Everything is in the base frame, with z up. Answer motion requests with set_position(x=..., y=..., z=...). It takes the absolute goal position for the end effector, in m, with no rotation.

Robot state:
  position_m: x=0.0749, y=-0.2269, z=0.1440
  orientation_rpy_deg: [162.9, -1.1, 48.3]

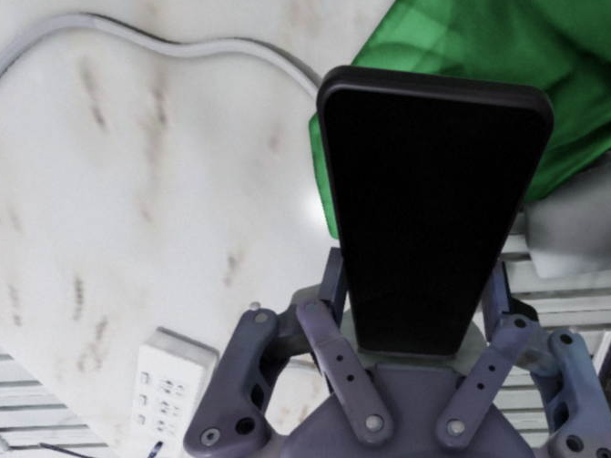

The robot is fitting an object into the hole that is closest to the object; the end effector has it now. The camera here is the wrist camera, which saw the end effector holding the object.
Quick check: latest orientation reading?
[162.9, -1.1, 48.3]

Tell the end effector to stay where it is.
set_position(x=0.0749, y=-0.2269, z=0.1440)
